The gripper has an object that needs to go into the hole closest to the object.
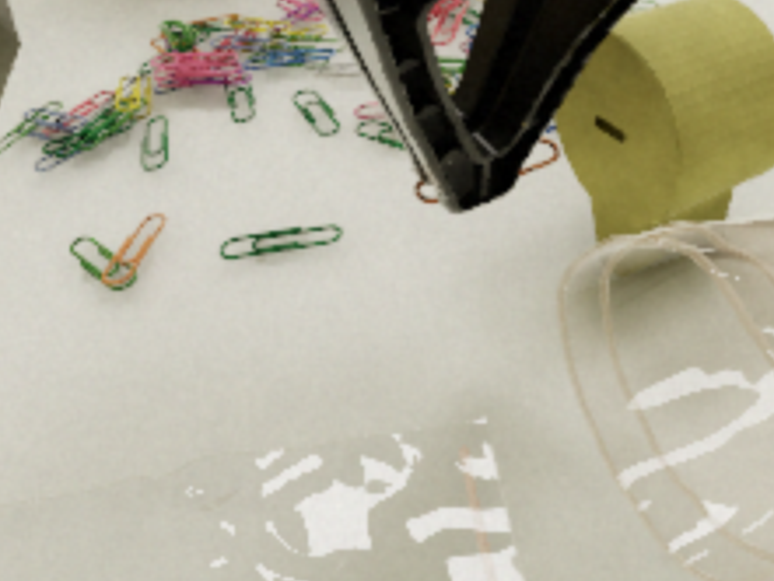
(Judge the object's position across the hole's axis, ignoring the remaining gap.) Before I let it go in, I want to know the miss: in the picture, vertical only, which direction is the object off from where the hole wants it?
Up

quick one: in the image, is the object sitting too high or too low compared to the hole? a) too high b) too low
a

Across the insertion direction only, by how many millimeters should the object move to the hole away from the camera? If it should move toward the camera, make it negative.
-3.2 mm

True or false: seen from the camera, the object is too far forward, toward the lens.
False

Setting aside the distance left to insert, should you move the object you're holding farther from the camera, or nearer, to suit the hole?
Nearer
